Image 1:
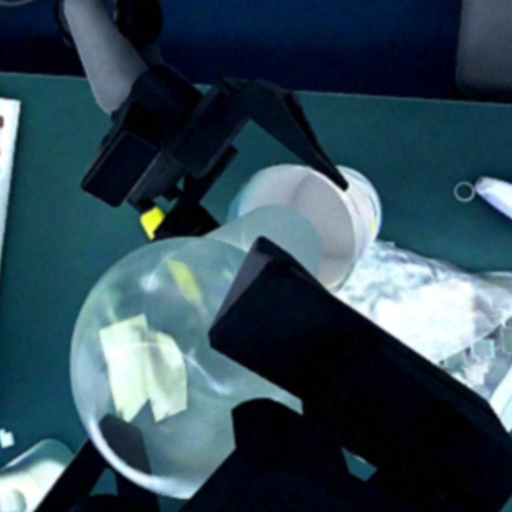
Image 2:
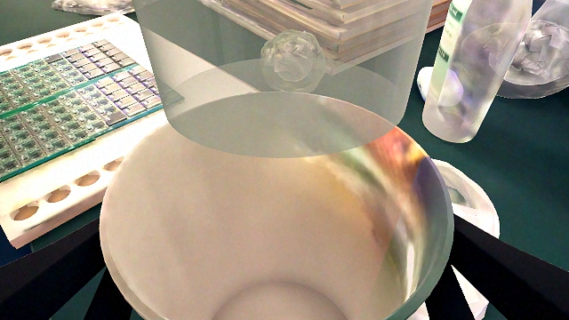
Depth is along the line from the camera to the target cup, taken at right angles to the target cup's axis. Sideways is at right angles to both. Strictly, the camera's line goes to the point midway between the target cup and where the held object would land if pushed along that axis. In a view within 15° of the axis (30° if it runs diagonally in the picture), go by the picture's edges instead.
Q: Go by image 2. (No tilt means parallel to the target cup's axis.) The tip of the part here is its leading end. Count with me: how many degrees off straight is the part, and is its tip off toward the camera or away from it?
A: 9 degrees, toward the camera.
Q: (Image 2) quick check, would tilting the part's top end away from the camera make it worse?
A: yes
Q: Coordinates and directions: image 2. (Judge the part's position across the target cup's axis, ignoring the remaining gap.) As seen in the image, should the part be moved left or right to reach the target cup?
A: Left
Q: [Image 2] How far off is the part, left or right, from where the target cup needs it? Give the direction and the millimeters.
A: 2 mm right
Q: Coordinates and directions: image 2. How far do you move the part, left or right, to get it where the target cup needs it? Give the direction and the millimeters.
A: 2 mm left
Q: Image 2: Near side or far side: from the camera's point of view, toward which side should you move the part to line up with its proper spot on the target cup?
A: Near side
